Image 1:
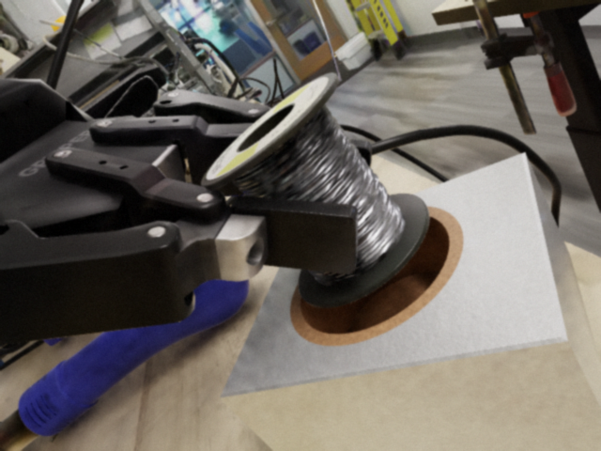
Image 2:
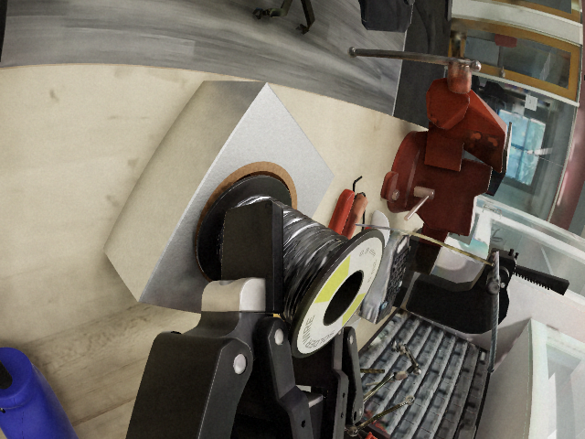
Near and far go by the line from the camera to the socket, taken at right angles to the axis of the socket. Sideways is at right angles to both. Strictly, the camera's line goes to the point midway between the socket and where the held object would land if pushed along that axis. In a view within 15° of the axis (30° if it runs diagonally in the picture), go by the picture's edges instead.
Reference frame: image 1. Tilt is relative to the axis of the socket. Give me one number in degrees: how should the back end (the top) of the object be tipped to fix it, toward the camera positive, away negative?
+1.6°
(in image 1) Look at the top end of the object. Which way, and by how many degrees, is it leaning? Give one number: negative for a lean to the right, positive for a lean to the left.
+4.3°
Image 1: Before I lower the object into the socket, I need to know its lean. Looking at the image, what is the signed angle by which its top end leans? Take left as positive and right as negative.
4.3°
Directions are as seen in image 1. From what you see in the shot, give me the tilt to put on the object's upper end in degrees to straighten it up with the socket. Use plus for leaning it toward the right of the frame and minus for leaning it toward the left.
4.3°
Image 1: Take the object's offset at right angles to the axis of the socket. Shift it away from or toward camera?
Toward
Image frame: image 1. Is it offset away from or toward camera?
Away
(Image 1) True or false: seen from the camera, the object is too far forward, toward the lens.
False
